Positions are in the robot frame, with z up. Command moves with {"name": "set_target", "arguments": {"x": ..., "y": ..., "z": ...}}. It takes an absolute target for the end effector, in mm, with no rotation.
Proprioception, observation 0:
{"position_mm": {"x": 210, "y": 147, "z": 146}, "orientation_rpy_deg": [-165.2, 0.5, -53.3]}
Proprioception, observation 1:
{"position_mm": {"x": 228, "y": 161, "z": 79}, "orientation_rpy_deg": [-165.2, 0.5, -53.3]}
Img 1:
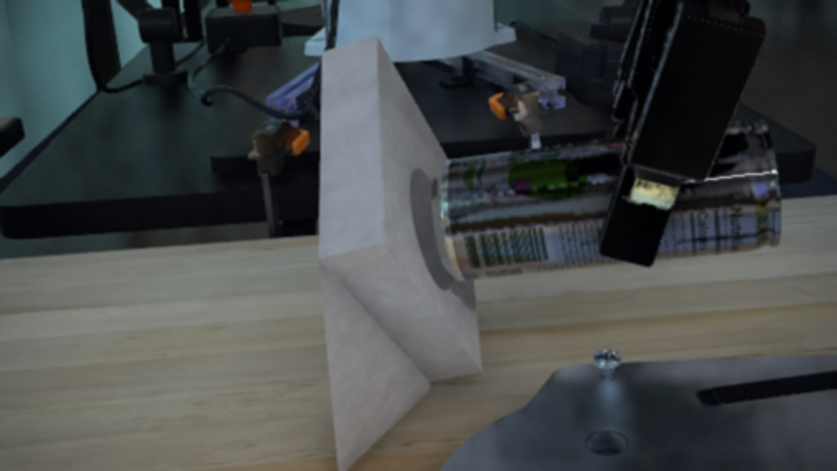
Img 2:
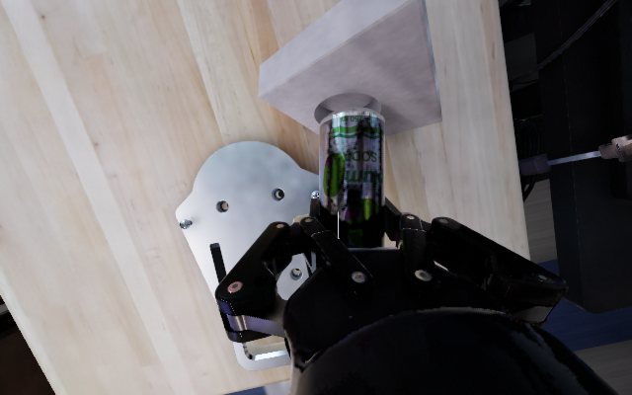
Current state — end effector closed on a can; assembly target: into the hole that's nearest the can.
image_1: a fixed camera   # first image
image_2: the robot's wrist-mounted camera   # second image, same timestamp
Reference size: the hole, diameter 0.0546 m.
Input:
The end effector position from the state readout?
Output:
{"x": 228, "y": 161, "z": 79}
